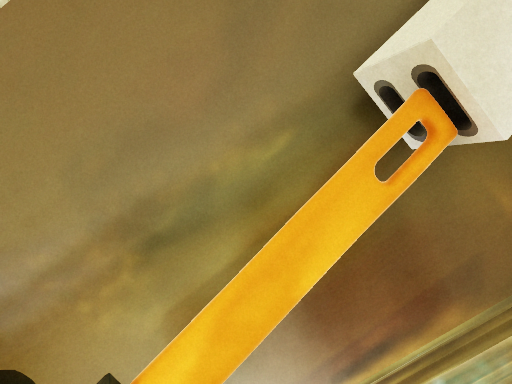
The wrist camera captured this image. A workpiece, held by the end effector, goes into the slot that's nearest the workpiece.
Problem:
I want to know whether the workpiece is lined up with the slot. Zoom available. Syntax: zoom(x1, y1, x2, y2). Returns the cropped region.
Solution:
zoom(292, 30, 512, 250)
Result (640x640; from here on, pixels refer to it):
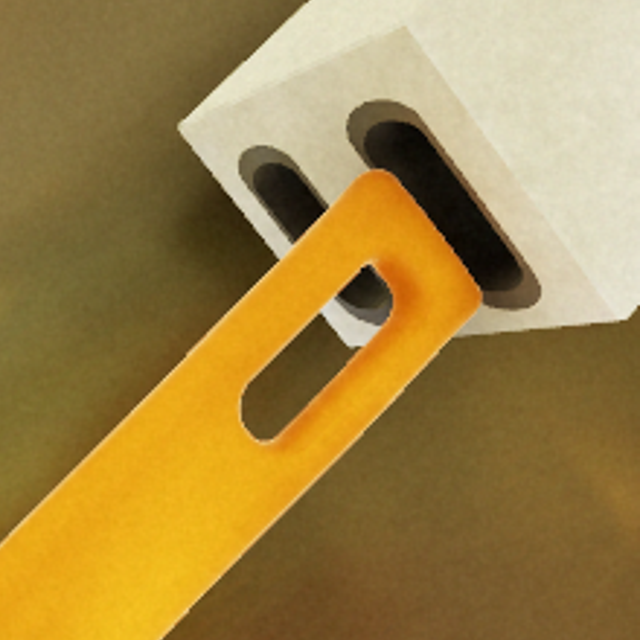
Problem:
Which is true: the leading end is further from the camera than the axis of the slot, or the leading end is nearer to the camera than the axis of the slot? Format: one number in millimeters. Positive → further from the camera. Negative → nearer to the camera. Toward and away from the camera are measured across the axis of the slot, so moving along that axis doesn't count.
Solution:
3
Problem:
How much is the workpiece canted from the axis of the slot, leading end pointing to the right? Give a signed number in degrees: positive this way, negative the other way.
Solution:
-0.9
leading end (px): (430, 231)
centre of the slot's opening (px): (442, 208)
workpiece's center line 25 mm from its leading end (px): (291, 378)
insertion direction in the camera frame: [0.71, -0.68, 0.17]
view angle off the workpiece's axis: 56.9°
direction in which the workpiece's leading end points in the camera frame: [0.70, -0.69, 0.19]
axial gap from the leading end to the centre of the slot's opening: 1 mm
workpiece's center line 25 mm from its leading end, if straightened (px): (287, 377)
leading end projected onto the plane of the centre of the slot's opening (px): (436, 225)
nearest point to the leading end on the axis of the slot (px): (436, 215)
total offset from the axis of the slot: 3 mm
